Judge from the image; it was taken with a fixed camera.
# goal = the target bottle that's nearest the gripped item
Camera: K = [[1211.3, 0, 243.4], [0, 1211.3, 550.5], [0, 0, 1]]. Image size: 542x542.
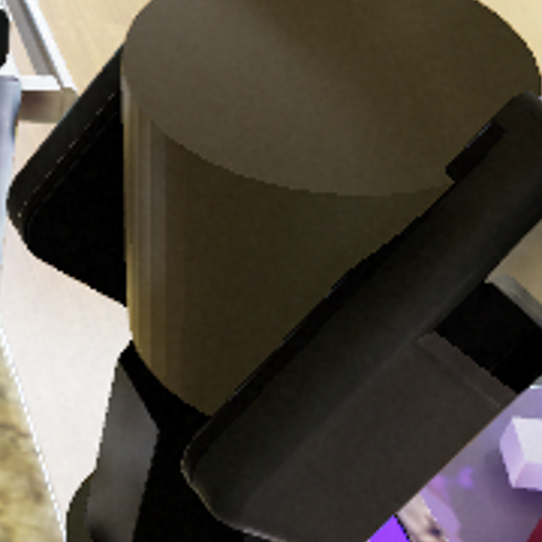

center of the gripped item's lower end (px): [300, 314]
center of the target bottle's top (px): [256, 380]
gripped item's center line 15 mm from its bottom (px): [318, 178]
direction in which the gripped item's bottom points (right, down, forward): [-0.06, 0.59, 0.80]
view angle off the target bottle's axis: 53.2°
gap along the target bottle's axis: 7 mm
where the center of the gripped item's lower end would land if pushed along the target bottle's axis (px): [282, 370]
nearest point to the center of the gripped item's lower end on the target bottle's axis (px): [274, 324]
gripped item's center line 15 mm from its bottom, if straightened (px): [348, 170]
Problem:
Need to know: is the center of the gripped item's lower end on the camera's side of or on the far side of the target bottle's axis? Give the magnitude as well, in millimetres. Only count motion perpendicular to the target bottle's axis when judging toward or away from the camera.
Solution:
3 mm to the far side
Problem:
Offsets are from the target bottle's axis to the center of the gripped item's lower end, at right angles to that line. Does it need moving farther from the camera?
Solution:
No.
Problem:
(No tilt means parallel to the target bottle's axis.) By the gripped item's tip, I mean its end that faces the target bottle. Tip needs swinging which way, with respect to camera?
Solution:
Toward the camera.
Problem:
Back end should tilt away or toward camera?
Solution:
away
